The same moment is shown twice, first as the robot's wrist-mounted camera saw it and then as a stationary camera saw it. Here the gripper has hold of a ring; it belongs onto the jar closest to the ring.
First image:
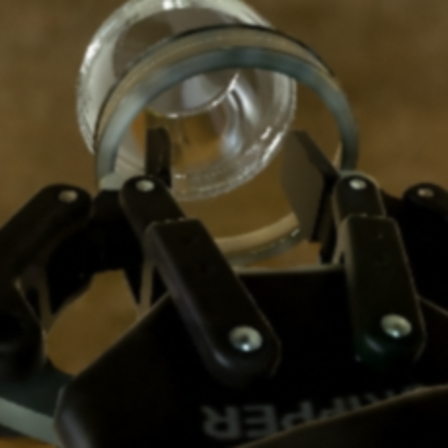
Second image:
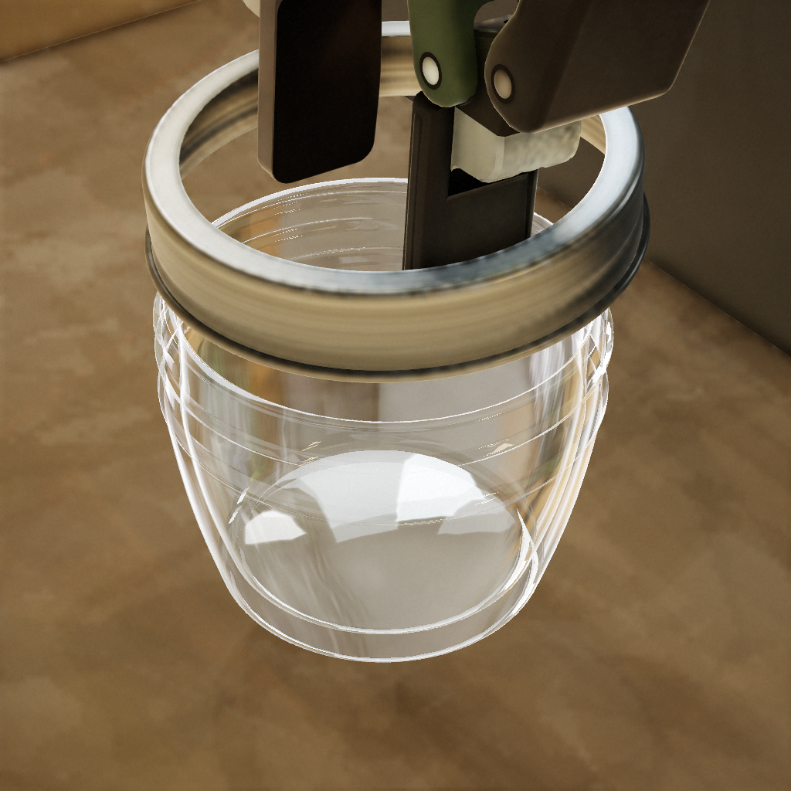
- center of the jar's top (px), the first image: (189, 108)
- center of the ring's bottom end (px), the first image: (223, 146)
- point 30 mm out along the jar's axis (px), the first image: (198, 146)
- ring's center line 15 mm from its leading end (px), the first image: (230, 171)
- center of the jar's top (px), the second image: (384, 292)
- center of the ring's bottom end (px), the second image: (396, 226)
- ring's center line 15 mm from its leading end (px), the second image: (392, 154)
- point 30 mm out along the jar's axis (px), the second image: (385, 152)
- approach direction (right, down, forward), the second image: [-0.01, 0.80, 0.60]
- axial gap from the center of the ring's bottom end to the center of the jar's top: 21.4 mm
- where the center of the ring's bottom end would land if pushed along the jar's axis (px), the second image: (395, 326)
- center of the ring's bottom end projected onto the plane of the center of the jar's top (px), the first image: (215, 119)

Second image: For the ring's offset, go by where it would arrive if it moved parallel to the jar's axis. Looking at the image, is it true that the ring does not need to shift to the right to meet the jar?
Yes

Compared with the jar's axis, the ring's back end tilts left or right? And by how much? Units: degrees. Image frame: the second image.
left, 4 deg

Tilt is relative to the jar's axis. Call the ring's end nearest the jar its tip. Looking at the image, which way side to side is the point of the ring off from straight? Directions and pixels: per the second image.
Right

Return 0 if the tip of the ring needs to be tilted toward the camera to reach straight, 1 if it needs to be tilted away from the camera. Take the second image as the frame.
0

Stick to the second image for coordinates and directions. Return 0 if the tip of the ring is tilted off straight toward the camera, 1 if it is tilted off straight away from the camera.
1

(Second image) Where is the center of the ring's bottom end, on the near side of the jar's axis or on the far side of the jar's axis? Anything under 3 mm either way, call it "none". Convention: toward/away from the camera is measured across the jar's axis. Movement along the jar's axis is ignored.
near side

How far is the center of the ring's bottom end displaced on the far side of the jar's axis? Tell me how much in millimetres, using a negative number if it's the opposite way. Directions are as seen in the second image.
-10.7
